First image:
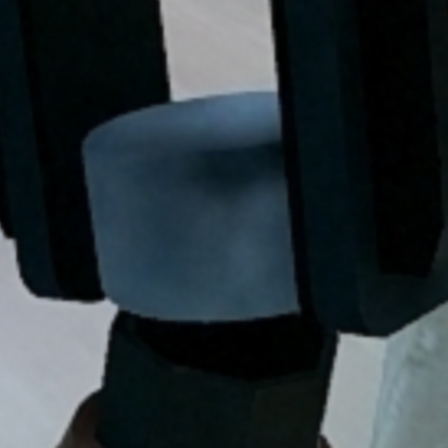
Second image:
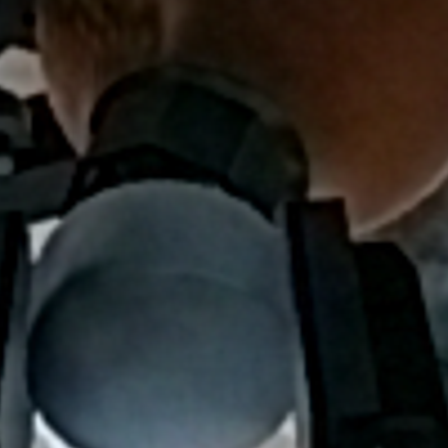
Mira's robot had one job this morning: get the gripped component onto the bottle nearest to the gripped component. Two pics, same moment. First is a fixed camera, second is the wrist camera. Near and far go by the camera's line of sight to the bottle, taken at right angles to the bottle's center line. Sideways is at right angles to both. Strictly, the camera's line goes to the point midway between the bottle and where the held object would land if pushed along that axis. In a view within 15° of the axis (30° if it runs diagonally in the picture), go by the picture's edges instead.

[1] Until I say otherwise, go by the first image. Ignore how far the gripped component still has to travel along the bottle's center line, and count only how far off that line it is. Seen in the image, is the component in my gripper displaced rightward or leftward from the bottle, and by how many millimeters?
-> Rightward, 0.9 mm

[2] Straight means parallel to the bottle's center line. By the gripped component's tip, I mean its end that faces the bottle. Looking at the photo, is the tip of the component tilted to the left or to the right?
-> To the right.

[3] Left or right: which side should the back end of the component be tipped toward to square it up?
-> Right

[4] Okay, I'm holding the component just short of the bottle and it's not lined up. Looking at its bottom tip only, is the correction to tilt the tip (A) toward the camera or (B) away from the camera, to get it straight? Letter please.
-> B

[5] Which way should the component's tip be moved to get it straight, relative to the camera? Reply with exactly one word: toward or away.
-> away

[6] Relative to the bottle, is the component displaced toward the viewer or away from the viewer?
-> Away from the viewer
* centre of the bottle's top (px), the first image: x=225, y=329
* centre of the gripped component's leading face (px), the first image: x=242, y=278
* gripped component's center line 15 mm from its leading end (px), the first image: x=225, y=139
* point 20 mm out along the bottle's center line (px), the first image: x=254, y=150
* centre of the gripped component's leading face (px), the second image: x=163, y=283
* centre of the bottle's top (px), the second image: x=159, y=230
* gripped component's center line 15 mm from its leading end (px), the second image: x=163, y=369
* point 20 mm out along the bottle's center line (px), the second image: x=104, y=343
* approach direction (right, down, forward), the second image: [0.25, -0.41, 0.88]
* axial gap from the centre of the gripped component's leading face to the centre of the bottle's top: 4.1 mm
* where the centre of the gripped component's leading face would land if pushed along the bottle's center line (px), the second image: x=173, y=261
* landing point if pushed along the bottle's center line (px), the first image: x=237, y=312
